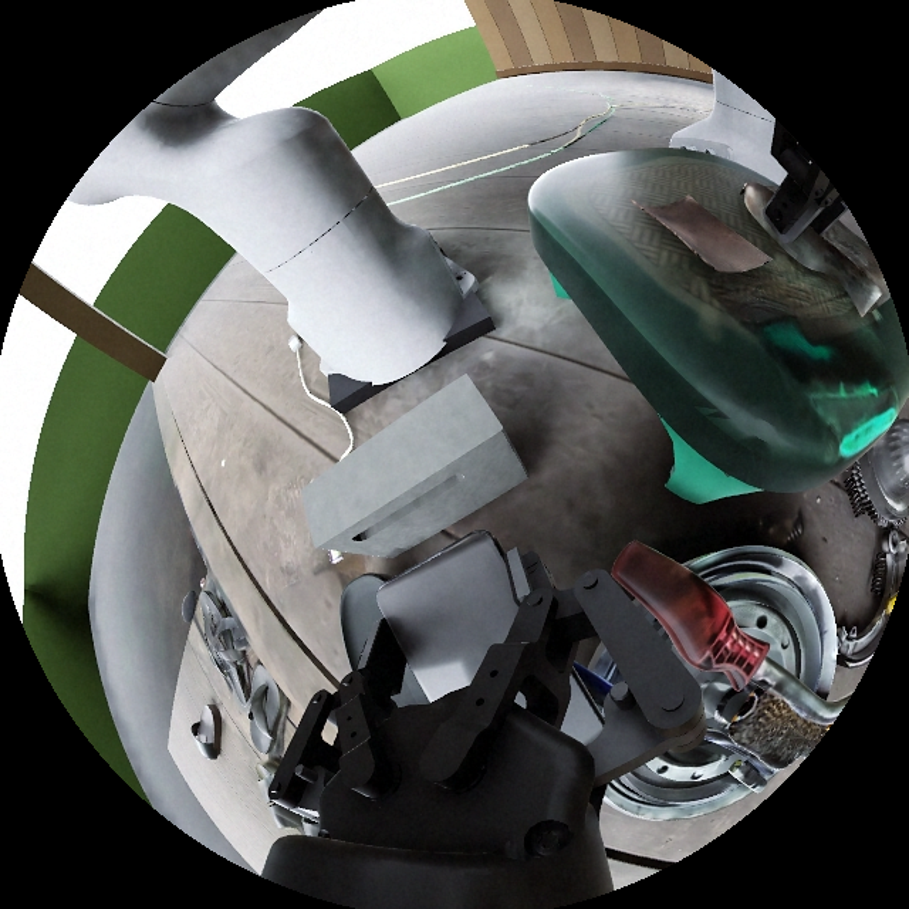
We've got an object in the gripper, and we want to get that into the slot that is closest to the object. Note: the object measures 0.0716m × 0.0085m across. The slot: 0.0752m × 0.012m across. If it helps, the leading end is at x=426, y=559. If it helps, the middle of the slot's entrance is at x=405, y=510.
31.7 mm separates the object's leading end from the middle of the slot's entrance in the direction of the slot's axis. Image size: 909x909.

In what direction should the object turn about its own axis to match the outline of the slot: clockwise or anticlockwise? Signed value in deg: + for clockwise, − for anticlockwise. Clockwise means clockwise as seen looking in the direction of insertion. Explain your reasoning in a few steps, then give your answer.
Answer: Across its leading end, its midline runs from x=378, y=586 to x=480, y=527
Matched to the slot, that would run from x=378, y=586 to x=480, y=527
So it's rolled about 0°
Final answer: 0

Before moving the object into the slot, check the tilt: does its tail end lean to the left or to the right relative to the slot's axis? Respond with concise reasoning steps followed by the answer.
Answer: Leading end at x=426, y=559
50 mm back along its center line: x=474, y=648
If it were straight, that would be at x=469, y=651
The difference has a component of 5.6 px to the right
At about 2.13 px/mm, that's 5.6 / 2.13 = 2.6 mm
Its tail end leans asin(2.6 / 50) = 3° that way, so its leading end points to the left
Final answer: right

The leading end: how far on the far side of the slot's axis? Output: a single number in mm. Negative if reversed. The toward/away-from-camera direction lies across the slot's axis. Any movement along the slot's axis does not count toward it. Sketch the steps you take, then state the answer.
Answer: Leading end at x=426, y=559, slot at x=405, y=510
Gap along the axis ≈ 31.7 mm
Pushed straight in, it lands at x=403, y=505
Its miss has a component of 5.4 px nearer to the camera
Scale that way ≈ 0.73 px/mm
Offset = 5.4 / 0.73 = 7.4 mm
Final answer: -7.4

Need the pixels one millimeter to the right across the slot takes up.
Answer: 1.8

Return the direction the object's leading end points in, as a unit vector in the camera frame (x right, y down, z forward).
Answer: [-0.47, -0.78, 0.41]

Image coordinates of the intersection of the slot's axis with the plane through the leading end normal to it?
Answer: x=428, y=562
